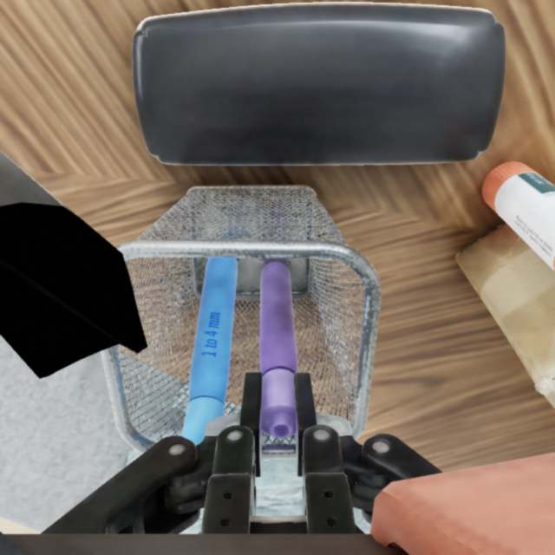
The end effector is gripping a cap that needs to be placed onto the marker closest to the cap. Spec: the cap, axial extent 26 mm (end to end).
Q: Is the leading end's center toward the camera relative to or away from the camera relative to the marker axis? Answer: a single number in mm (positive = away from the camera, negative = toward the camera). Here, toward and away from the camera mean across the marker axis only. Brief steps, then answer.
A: Leading end at (279, 382), marker at (279, 380)
Gap along the axis ≈ 2.1 mm
Pushed straight on, it lands at (279, 379)
Its miss has a component of 1.3 px toward the camera
Scale that way ≈ 1.82 px/mm
Offset = 1.3 / 1.82 = 0.7 mm
Final answer: -0.7
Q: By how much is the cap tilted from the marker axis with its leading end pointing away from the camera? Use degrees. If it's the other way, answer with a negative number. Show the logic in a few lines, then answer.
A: Leading end at (279, 382)
20 mm back along its center line: (280, 418)
If it were straight, that would be at (279, 418)
The difference has a component of 0.5 px away from the camera
At about 1.91 px/mm, that's 0.5 / 1.91 = 0.3 mm
Its back end leans asin(0.3 / 20) = 1° that way, so its leading end points toward the camera
Final answer: -1
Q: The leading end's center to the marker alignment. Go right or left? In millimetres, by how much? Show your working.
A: Leading end at (279, 382), marker at (279, 380)
Gap along the axis ≈ 2.1 mm
Pushed straight on, it lands at (279, 379)
Its miss has a component of 0.7 px left
Scale that way ≈ 2.39 px/mm
Offset = 0.7 / 2.39 = 0.3 mm
Final answer: Right, 0.3 mm
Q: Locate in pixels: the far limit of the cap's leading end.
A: (279, 396)
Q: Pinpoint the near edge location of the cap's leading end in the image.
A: (279, 367)
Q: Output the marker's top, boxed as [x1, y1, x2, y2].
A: [261, 365, 298, 394]
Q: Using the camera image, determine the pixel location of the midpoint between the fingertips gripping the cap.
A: (278, 393)
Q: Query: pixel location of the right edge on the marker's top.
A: (298, 380)
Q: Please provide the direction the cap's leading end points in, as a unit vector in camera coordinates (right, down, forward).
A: [-0.02, -0.51, 0.86]
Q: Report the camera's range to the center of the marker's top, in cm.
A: 21.2 cm
